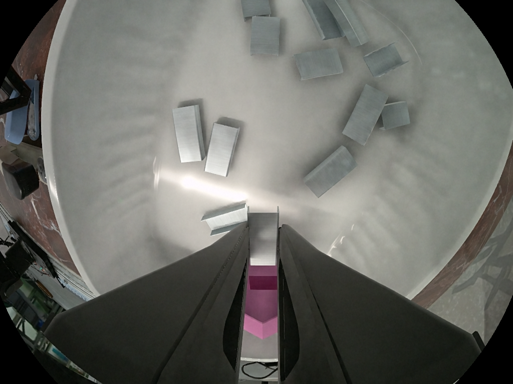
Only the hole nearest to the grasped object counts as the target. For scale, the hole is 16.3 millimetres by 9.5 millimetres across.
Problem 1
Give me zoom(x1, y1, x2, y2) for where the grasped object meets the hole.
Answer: zoom(200, 180, 330, 310)
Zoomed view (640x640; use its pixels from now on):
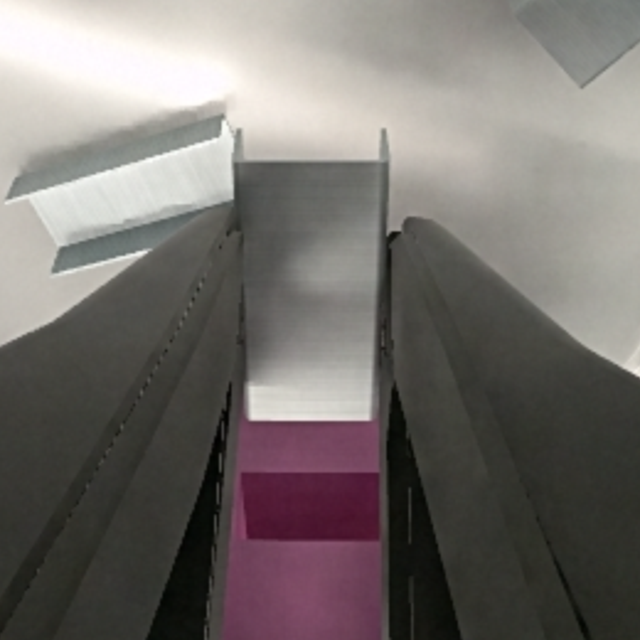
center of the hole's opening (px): (312, 506)
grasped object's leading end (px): (311, 400)
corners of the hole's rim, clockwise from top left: (240, 471), (385, 472), (388, 540), (234, 539)
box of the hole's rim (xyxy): [234, 471, 388, 540]
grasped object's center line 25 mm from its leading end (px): (311, 184)
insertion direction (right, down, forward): [0.03, 0.89, 0.45]
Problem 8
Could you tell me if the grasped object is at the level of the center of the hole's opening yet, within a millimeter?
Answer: no
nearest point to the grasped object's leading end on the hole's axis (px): (311, 416)
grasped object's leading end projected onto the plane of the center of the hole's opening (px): (312, 490)
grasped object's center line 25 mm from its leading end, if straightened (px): (309, 198)
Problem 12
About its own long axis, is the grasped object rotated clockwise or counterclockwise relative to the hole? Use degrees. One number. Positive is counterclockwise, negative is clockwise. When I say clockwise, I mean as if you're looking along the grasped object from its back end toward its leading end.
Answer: 0
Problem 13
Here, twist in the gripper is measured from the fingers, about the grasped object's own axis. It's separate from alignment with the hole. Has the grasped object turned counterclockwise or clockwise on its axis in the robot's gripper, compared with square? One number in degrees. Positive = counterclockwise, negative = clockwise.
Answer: +1
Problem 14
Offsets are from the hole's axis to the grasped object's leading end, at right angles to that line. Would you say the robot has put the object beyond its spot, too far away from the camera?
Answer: Yes
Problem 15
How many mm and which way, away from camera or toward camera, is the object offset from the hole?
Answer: 2.2 mm away from the camera.
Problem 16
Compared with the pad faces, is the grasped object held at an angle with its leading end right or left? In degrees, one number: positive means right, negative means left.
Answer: 0
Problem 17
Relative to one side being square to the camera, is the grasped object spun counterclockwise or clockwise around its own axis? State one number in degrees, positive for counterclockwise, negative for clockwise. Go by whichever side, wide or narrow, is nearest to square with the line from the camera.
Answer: 0
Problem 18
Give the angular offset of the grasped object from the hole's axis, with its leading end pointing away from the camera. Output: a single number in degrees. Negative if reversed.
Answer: -5
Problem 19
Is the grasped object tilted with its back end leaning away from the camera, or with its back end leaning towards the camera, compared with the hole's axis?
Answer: away
